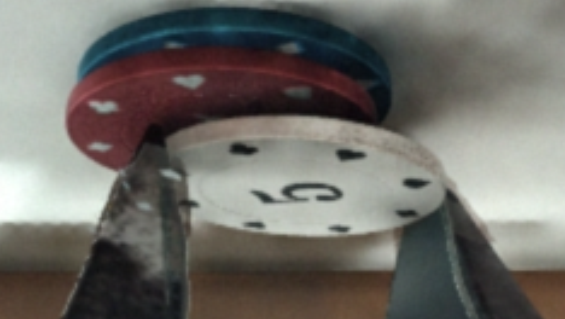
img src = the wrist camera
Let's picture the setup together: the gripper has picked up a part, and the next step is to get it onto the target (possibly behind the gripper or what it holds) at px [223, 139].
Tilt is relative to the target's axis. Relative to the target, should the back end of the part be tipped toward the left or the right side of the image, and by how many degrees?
Toward the right side, 3 degrees
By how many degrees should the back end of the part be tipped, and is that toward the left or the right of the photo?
3°, toward the right.
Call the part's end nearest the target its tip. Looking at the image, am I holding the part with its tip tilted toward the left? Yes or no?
No
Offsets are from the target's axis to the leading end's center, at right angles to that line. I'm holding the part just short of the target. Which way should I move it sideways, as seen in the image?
Left.
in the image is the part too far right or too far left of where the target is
too far right
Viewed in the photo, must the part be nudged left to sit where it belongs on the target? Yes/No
Yes
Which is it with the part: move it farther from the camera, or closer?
Move it closer to the camera, 6 mm.
